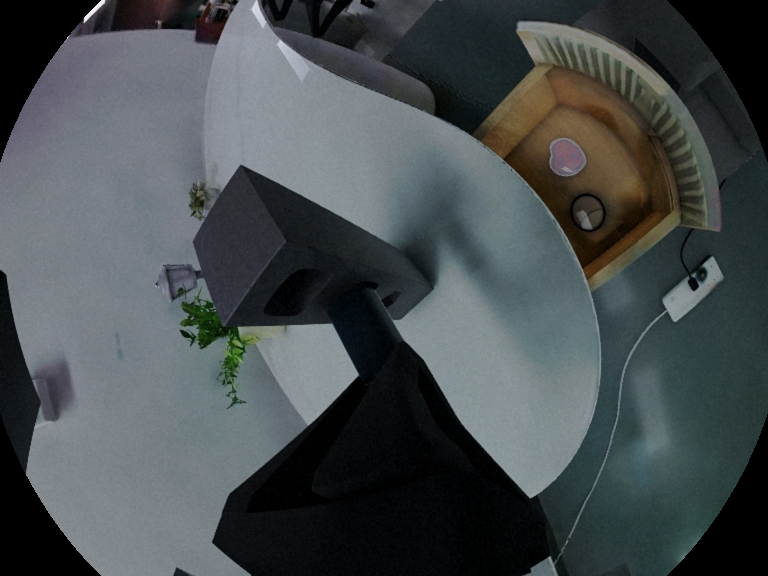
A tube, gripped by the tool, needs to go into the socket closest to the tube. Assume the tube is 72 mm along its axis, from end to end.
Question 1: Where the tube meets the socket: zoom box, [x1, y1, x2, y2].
[300, 250, 440, 390]
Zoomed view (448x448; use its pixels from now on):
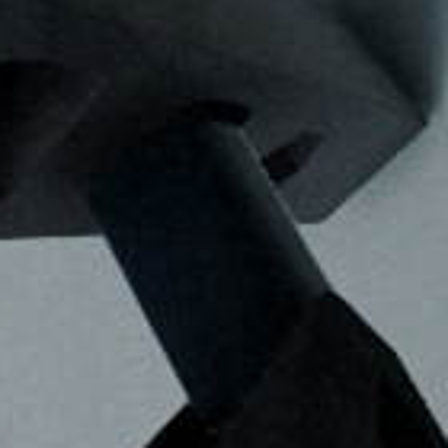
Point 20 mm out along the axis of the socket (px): (249, 262)
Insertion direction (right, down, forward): [-0.59, -0.73, 0.33]
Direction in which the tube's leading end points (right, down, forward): [-0.48, -0.81, 0.33]
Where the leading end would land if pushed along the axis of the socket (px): (147, 146)
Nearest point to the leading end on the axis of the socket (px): (183, 174)
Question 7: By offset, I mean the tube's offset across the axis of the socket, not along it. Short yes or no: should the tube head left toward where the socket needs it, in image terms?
No
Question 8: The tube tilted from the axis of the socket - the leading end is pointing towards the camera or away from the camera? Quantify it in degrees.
Towards, 1.2 deg
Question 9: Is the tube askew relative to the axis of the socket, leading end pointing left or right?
Right
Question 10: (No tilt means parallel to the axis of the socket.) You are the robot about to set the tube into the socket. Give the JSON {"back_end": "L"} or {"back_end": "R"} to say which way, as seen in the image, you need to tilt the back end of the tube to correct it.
{"back_end": "R"}
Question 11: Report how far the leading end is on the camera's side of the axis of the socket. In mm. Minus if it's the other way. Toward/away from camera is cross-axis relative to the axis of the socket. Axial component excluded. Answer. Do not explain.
+9.2
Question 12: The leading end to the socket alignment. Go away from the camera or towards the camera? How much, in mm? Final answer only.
Away, 9.2 mm
